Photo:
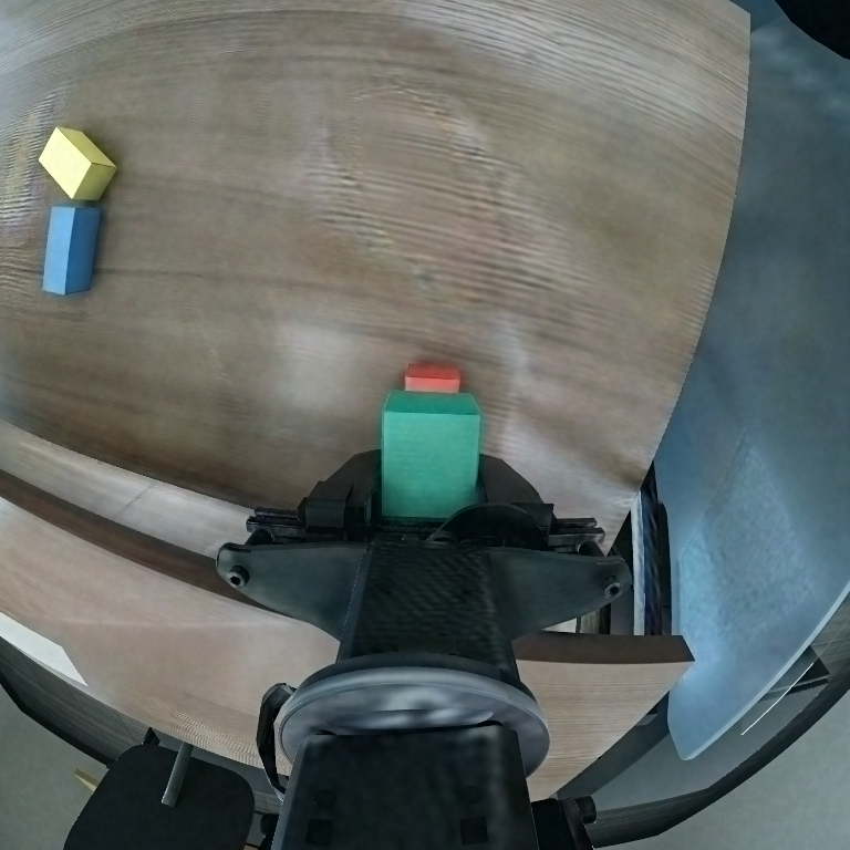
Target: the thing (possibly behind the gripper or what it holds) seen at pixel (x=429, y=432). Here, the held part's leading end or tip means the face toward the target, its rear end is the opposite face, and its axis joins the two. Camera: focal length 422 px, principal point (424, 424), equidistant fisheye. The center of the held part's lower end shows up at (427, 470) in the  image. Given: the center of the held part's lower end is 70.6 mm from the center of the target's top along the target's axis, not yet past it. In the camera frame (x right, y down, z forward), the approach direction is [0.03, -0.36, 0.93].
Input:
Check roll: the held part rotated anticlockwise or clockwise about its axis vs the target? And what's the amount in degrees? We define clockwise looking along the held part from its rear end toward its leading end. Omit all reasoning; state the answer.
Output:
Anticlockwise, 2°
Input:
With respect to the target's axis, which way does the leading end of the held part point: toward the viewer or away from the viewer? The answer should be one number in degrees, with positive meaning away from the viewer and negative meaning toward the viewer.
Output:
5
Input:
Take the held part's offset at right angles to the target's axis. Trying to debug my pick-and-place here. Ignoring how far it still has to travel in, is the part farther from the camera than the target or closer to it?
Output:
Closer
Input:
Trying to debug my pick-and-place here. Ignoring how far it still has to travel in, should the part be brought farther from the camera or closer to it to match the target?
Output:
Farther
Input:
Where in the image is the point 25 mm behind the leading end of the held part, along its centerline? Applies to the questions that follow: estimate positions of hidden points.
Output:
(427, 500)
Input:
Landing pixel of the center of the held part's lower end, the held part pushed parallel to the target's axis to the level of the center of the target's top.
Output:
(431, 408)
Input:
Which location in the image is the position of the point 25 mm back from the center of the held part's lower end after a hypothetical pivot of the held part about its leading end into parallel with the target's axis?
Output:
(426, 505)
